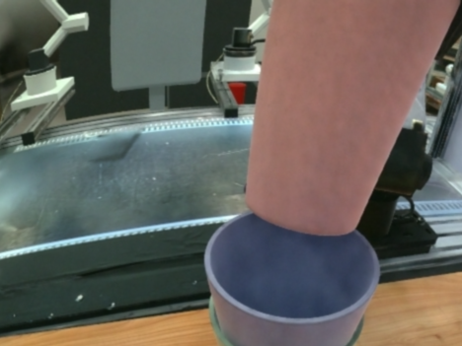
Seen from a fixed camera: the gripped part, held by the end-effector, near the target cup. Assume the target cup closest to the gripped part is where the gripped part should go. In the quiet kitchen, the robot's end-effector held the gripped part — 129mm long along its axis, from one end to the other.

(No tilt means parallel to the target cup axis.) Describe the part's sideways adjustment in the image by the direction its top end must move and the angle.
Left, 7°
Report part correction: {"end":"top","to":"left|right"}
{"end":"top","to":"left"}
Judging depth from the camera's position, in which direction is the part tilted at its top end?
Away from the camera's position
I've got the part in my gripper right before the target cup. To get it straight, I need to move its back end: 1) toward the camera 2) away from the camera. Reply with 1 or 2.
1
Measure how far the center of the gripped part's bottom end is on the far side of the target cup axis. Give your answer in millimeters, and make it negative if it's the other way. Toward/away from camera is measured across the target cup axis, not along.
25.1
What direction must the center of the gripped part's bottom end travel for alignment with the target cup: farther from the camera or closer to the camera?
Closer
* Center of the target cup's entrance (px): (293, 254)
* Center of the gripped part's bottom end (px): (300, 212)
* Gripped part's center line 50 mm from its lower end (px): (325, 121)
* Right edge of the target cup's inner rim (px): (374, 264)
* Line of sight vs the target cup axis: 50°
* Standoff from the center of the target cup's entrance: 8.7 mm
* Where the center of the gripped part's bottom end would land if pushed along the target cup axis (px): (298, 225)
